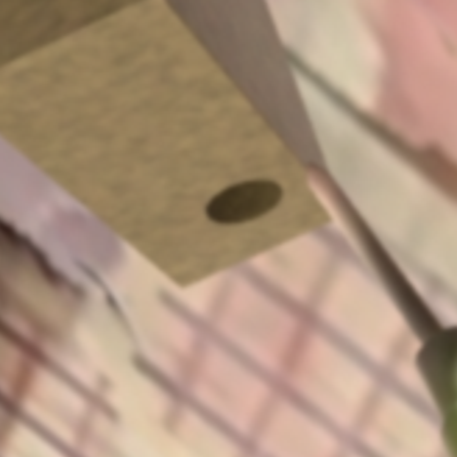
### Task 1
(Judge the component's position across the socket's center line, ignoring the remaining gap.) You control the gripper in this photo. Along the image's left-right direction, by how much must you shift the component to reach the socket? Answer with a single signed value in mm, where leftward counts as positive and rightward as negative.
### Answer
+7.3 mm

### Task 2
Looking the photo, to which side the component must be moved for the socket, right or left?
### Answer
Left

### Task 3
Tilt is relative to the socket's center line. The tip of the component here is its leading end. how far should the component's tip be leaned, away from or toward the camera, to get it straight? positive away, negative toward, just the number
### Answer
-14°

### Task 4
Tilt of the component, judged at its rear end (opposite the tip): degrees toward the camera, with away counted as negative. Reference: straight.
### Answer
14°

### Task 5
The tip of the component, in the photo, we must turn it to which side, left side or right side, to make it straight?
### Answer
right

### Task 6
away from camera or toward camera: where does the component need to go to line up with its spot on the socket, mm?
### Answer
away from camera, 6.5 mm
